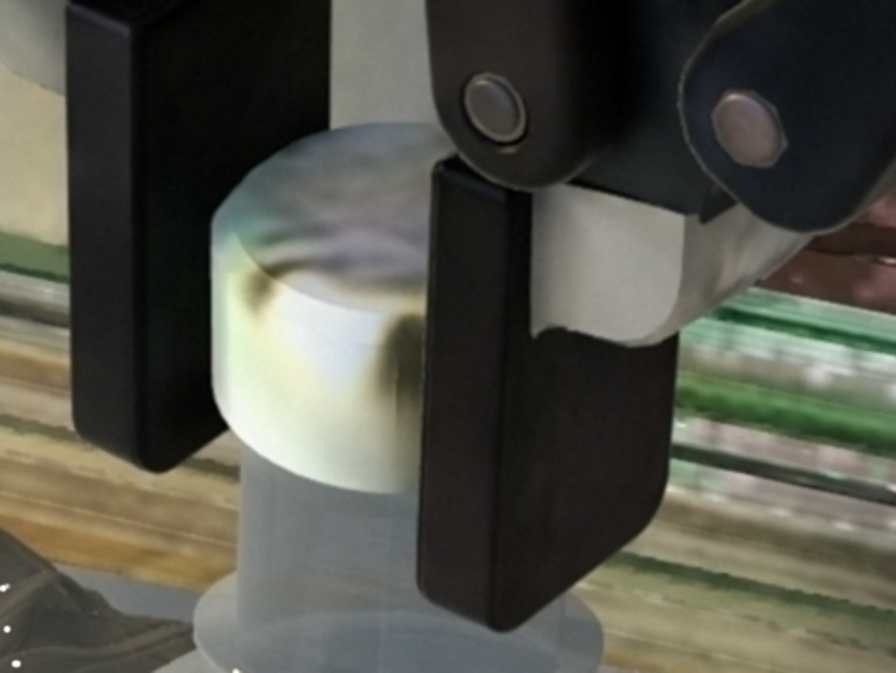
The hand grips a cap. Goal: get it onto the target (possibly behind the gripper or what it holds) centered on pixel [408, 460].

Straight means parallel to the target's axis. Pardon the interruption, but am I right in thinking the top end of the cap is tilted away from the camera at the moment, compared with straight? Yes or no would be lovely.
No
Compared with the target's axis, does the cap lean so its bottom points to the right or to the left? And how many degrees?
1.5° right
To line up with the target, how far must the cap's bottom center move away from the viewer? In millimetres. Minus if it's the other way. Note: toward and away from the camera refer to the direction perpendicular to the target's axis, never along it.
-0.2
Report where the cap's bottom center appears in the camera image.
(403, 379)
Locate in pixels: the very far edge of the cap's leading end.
(407, 272)
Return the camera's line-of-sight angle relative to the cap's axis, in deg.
54.2
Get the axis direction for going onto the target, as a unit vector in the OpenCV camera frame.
[-0.07, 0.91, 0.41]
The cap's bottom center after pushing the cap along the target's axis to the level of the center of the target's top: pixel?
(398, 458)
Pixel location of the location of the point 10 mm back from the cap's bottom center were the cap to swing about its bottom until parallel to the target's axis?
(410, 247)
